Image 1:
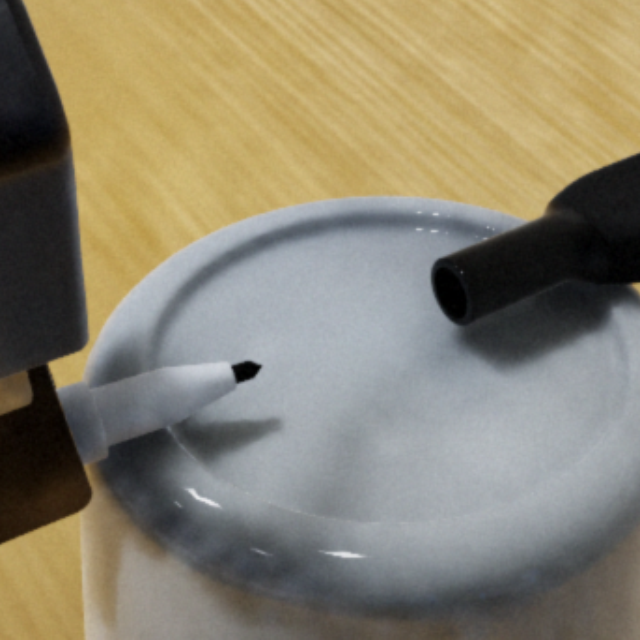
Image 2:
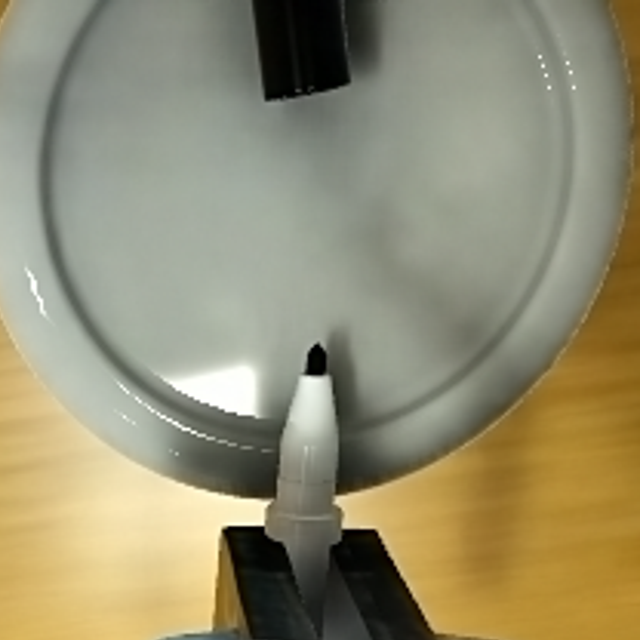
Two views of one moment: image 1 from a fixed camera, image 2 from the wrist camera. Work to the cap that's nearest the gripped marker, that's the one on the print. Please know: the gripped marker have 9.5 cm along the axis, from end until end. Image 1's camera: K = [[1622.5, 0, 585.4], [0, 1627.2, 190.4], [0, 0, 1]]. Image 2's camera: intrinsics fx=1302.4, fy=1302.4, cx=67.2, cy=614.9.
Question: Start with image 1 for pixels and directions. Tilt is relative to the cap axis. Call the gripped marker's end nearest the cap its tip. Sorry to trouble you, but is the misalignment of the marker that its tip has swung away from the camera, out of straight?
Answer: No
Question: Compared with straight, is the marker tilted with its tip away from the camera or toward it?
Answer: It's tilted with its tip toward the camera.
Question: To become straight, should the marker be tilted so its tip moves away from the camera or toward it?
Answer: It should be tilted so its tip moves away from the camera.
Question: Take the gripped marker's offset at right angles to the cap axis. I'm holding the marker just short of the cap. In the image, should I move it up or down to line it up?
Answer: down
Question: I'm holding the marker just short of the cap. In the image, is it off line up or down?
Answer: up
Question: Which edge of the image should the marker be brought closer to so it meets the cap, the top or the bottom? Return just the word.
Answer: bottom
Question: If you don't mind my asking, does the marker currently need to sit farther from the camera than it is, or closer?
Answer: closer
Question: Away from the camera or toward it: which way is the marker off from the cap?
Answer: away
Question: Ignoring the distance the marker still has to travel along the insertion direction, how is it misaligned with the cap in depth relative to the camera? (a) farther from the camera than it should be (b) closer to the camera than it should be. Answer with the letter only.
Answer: a
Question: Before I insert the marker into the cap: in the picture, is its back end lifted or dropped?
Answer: Lifted
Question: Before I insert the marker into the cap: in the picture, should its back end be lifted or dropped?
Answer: Dropped
